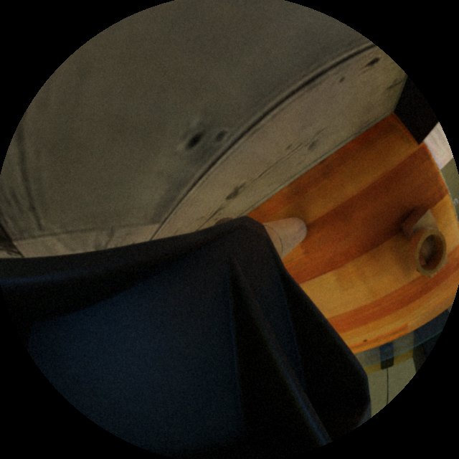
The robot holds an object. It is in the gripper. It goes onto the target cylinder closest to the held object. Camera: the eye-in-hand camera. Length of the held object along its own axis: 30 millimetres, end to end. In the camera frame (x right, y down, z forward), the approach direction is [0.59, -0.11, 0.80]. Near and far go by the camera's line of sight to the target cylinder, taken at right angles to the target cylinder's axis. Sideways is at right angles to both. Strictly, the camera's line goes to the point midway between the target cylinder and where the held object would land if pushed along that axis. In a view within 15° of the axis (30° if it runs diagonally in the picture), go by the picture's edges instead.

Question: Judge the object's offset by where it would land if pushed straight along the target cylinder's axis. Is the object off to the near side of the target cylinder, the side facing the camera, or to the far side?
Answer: near

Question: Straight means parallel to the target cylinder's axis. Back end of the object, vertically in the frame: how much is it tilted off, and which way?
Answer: 17.0°, up

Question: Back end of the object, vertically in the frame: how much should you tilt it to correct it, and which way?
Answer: 17.0°, down

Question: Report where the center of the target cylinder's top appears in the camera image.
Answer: (260, 247)

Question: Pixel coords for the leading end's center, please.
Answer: (260, 249)

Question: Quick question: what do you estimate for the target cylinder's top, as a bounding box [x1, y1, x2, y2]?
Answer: [241, 224, 282, 269]

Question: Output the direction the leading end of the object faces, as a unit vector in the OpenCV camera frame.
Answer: [0.72, 0.13, 0.68]

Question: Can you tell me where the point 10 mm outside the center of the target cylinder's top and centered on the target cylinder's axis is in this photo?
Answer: (253, 251)

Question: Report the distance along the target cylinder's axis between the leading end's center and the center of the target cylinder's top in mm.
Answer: 7.5 mm

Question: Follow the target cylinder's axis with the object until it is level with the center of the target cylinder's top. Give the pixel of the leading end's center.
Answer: (265, 247)

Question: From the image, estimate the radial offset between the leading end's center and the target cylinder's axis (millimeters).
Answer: 3.4 mm
